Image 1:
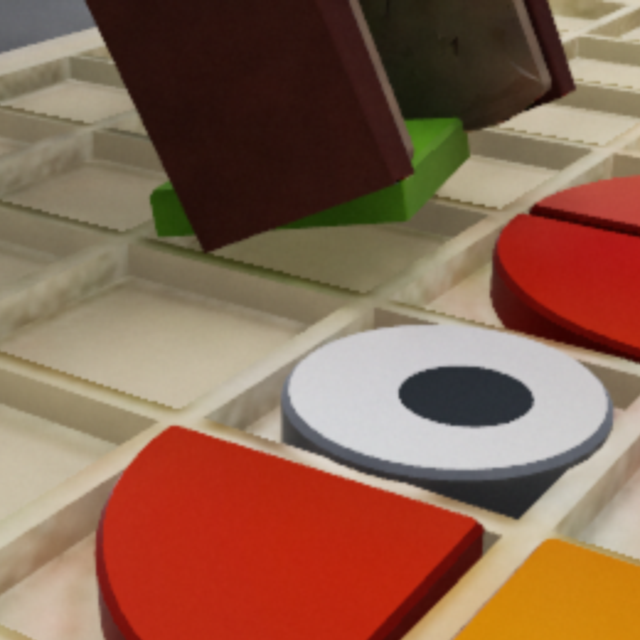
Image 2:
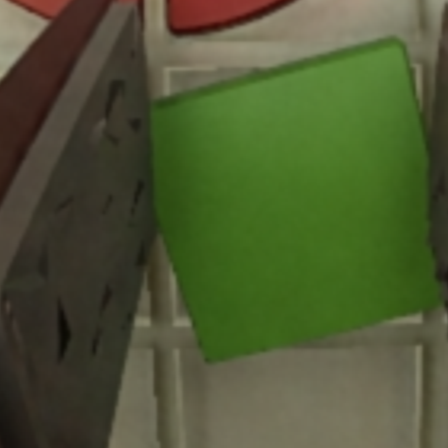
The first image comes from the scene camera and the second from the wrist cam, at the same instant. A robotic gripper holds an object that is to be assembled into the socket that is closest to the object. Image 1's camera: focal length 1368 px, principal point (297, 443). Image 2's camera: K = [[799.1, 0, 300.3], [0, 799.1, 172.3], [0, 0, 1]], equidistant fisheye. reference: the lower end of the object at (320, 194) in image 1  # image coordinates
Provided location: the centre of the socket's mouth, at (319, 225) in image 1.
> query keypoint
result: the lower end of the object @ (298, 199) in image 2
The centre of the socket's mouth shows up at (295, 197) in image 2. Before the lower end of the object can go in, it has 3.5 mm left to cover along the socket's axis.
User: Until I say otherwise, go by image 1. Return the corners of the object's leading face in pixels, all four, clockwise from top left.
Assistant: (154, 237), (249, 173), (471, 155), (408, 221)
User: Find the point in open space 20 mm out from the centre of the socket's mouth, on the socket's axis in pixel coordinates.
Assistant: (322, 31)
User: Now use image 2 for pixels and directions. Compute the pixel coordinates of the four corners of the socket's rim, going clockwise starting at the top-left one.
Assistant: (163, 66), (422, 63), (422, 323), (170, 328)
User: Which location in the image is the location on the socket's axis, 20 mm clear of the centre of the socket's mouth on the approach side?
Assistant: (297, 222)
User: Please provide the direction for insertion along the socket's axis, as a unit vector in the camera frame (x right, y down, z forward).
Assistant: [-0.02, -0.06, 1.00]
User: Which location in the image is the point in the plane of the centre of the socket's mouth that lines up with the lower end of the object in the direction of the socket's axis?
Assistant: (298, 195)
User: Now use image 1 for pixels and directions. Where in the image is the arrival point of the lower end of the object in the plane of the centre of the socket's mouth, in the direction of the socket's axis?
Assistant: (319, 226)
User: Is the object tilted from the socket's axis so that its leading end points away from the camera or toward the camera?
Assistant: Toward
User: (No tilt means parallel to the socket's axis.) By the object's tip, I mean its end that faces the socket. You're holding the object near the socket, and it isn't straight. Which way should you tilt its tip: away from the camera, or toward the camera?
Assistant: away
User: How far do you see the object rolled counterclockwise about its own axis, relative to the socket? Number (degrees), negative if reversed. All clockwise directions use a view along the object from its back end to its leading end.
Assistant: +14.3
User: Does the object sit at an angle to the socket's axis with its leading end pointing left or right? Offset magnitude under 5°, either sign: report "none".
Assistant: Right
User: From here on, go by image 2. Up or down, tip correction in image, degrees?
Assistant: Down 11.1°
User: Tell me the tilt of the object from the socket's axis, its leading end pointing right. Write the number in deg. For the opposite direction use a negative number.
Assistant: 0.0
